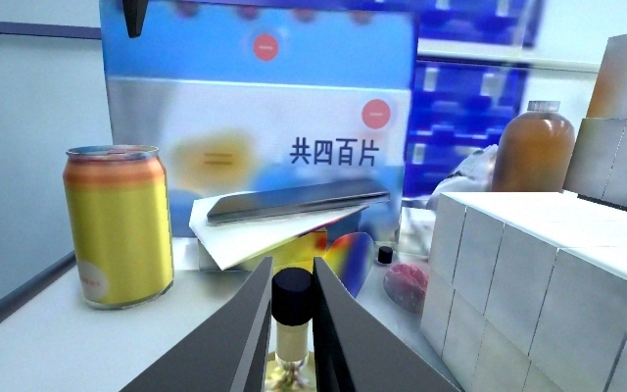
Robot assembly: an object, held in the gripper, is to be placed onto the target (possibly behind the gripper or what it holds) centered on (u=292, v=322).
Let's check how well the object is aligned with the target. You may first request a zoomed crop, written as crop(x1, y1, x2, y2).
crop(230, 260, 330, 360)
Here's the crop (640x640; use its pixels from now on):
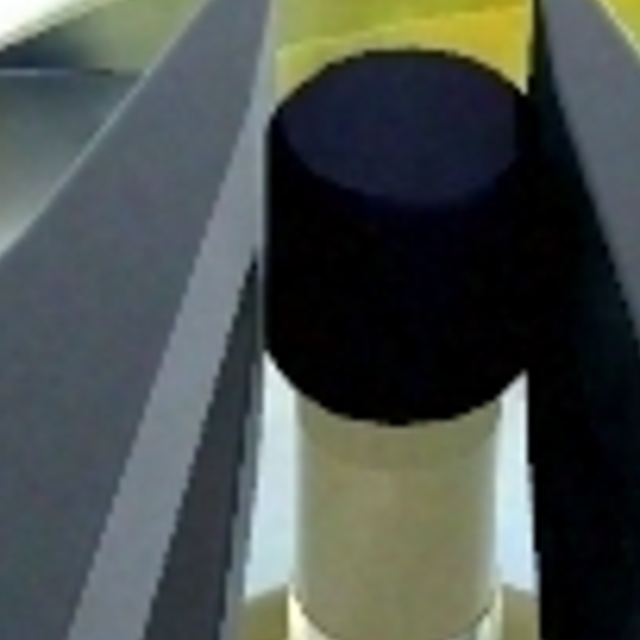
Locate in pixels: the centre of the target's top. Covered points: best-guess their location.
(399, 403)
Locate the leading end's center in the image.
(402, 331)
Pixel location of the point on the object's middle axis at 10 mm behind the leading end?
(407, 181)
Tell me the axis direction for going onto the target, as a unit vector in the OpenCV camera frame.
[-0.04, 0.97, 0.26]
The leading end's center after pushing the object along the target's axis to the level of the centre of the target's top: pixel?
(400, 411)
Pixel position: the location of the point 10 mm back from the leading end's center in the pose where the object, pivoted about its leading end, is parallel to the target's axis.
(406, 169)
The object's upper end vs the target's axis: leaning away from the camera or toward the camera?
Toward
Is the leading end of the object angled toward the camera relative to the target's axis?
No
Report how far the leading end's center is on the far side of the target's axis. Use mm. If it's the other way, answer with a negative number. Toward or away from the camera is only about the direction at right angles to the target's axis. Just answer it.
-0.7
